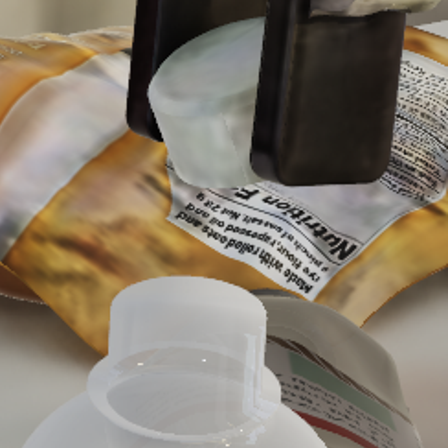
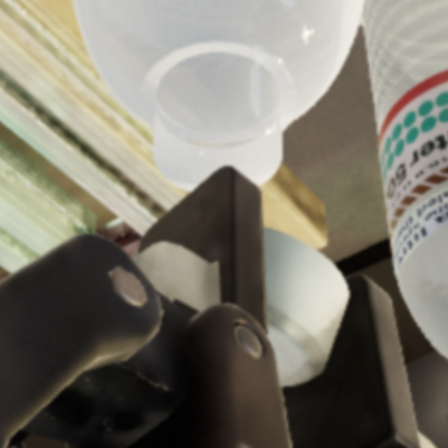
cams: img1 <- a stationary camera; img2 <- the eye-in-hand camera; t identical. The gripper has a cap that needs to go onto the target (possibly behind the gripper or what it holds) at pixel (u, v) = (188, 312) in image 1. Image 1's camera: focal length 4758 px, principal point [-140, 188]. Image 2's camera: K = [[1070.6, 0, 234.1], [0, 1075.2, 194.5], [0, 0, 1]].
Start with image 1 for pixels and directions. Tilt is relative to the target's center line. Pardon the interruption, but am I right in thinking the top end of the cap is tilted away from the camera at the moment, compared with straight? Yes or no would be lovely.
No
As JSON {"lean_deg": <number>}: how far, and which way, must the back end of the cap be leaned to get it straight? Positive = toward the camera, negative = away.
{"lean_deg": -2.8}
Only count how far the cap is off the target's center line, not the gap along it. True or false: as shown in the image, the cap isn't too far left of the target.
True
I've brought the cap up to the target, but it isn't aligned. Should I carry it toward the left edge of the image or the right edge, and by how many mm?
The left edge, 9.0 mm
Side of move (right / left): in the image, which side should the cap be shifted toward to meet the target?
Left
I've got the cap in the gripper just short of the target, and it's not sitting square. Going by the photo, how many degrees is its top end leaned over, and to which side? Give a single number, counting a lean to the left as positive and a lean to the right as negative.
21.4°
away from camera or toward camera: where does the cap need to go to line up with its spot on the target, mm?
toward camera, 1.9 mm
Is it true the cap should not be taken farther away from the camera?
Yes
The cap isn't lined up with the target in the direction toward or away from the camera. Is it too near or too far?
Too far
